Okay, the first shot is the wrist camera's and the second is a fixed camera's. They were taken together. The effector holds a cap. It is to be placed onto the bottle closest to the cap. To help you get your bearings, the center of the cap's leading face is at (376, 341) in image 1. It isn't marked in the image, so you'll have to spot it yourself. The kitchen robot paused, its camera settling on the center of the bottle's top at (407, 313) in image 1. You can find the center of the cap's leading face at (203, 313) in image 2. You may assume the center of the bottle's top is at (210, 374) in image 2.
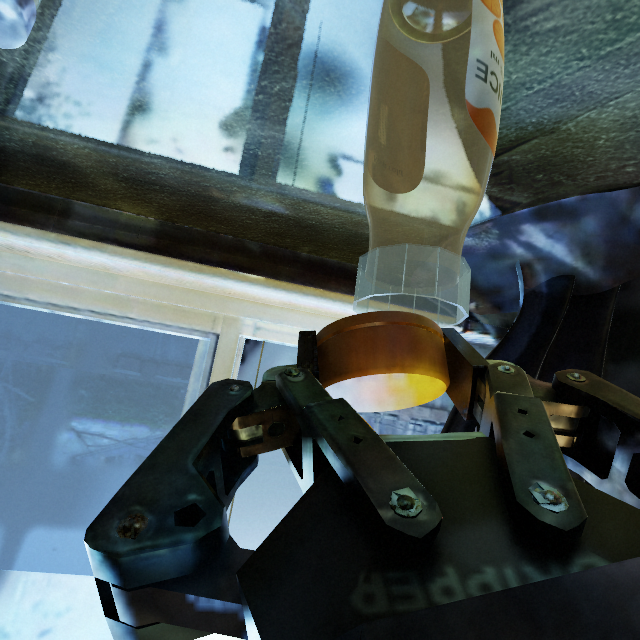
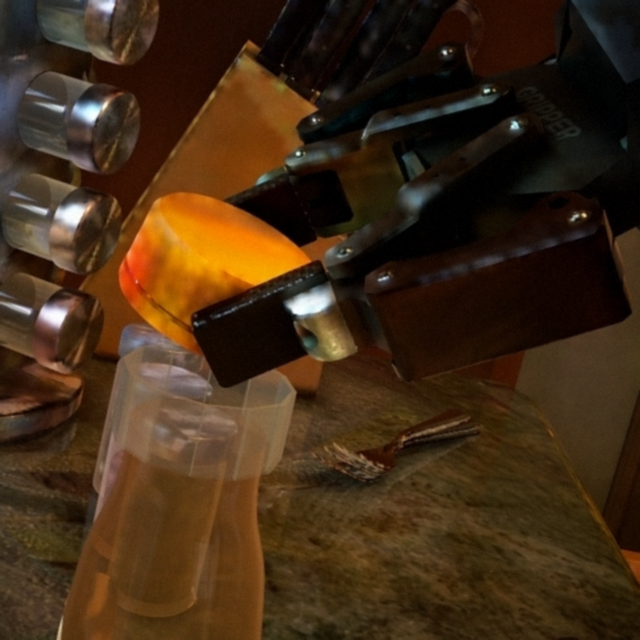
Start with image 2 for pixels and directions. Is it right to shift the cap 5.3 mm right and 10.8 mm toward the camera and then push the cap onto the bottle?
No. Tilt the cap's tail end 15.7 degrees left and 6.4 degrees away from the camera, pivoting on its leading end. Then make that move, and push it straight on.
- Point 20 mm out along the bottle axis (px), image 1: (403, 359)
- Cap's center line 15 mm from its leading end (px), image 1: (379, 374)
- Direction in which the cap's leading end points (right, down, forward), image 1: [-0.03, -0.87, 0.49]
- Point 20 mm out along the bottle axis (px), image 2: (224, 306)
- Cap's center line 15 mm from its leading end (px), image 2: (227, 269)
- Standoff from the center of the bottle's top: 13.3 mm
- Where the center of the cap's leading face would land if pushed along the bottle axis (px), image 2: (194, 358)
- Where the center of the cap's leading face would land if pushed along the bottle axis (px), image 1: (379, 311)
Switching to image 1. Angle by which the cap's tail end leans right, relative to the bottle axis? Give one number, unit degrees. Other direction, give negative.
+11.5
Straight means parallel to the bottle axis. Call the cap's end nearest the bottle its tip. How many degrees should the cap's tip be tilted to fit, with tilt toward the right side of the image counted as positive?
11.5°
